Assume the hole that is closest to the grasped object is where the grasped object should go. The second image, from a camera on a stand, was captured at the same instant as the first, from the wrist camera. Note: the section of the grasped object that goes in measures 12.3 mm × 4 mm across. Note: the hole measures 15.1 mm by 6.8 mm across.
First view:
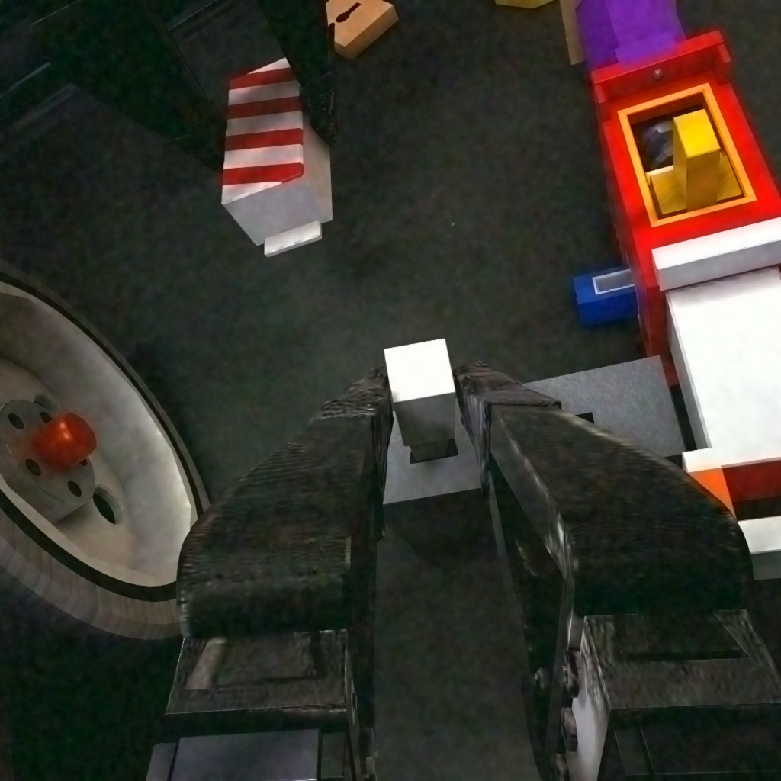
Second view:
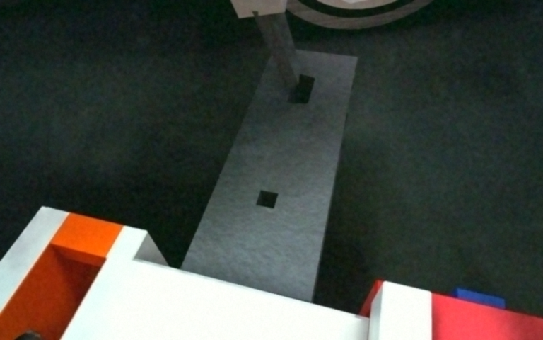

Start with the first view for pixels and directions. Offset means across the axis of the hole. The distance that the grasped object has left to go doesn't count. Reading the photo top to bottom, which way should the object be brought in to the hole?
Toward the top
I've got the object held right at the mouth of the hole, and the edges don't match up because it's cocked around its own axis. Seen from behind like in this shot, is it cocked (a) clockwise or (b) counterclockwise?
b
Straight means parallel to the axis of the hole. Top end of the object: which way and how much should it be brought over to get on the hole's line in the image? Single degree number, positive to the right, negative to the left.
-15.7°
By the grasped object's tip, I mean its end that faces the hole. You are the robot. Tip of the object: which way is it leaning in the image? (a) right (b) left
b
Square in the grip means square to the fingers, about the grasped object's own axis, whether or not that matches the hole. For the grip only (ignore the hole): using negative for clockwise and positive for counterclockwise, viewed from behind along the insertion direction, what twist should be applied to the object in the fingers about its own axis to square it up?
-6.4°
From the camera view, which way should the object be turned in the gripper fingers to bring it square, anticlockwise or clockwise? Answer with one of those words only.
clockwise
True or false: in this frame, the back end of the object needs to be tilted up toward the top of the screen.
True
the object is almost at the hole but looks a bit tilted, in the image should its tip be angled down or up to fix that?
its tip should be angled down.
